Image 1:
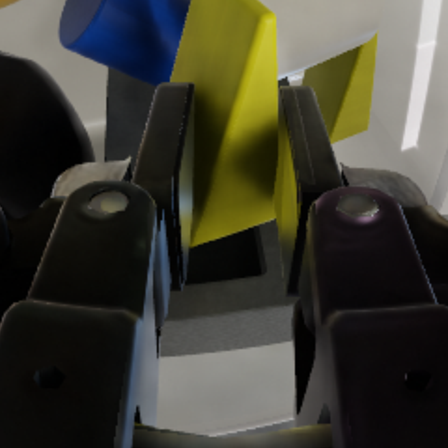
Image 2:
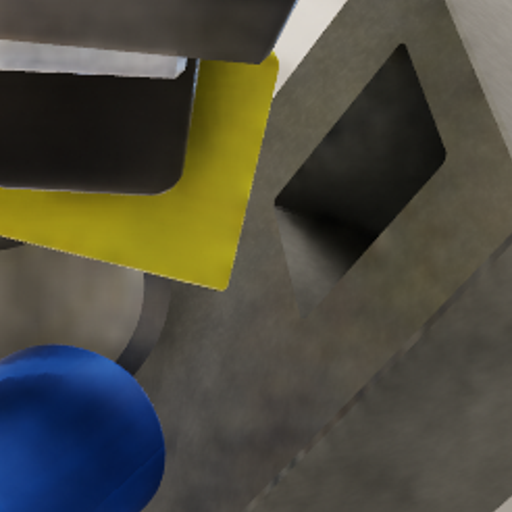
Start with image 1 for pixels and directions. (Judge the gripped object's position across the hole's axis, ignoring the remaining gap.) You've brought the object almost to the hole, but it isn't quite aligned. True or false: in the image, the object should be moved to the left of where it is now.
True

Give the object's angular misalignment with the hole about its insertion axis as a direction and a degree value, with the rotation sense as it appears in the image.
anticlockwise 16 deg

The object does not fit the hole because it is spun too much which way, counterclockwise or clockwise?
counterclockwise

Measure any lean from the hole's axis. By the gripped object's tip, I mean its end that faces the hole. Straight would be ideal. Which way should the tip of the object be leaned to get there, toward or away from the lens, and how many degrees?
Away from the lens, 16°

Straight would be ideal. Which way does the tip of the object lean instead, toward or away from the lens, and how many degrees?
Toward the lens, 16°

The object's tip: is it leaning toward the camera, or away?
toward
